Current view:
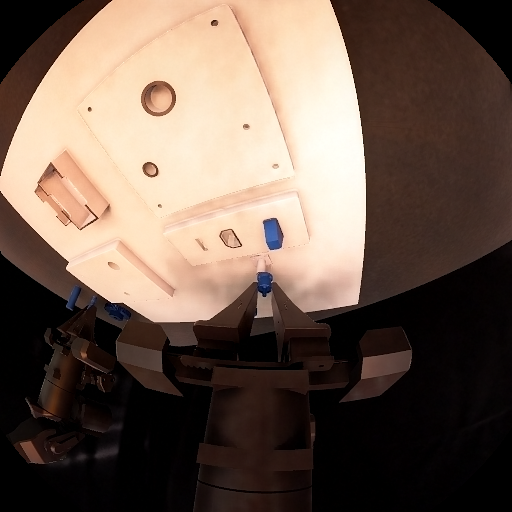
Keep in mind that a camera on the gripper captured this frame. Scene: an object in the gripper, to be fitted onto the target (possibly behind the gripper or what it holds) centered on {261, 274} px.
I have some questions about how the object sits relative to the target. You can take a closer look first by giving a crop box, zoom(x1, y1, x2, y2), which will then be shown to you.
zoom(210, 220, 310, 320)
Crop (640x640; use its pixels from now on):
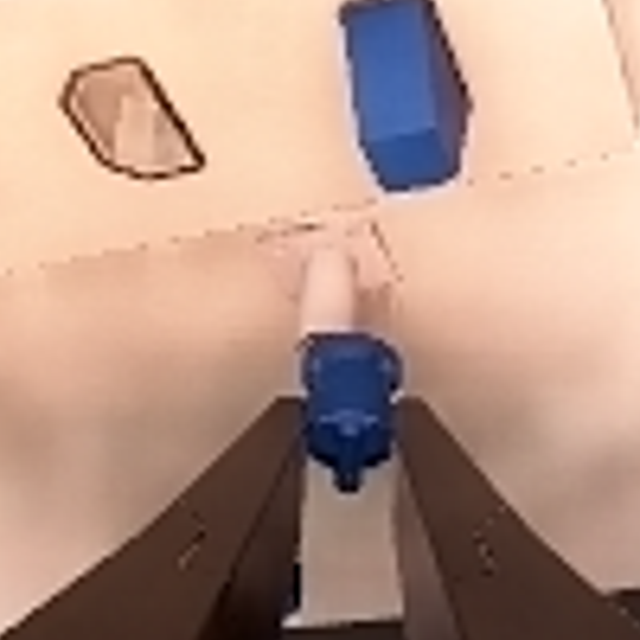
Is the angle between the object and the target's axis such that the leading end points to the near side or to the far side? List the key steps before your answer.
Leading end at [352, 364]
20 mm back along its center line: [348, 476]
If it were straight, that would be at [348, 487]
The difference has a component of 9.6 px to the near side
At about 3.45 px/mm, that's 9.6 / 3.45 = 2.8 mm
Its back end leans asin(2.8 / 20) = 8° that way, so its leading end points to the far side
Final answer: far side
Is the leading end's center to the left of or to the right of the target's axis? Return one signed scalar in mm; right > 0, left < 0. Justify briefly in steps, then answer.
Leading end at [352, 364], target at [327, 350]
Gap along the axis ≈ 2.3 mm
Pushed straight on, it lands at [352, 350]
Its miss has a component of 25.6 px right
Scale that way ≈ 6.9 px/mm
Offset = 25.6 / 6.9 = 3.7 mm
Final answer: 3.7
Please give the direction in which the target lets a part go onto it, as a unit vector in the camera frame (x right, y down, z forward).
[0.05, -0.78, 0.62]
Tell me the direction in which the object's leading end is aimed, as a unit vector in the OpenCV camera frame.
[0.06, -0.69, 0.72]
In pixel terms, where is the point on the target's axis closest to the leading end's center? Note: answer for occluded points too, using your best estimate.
[326, 363]
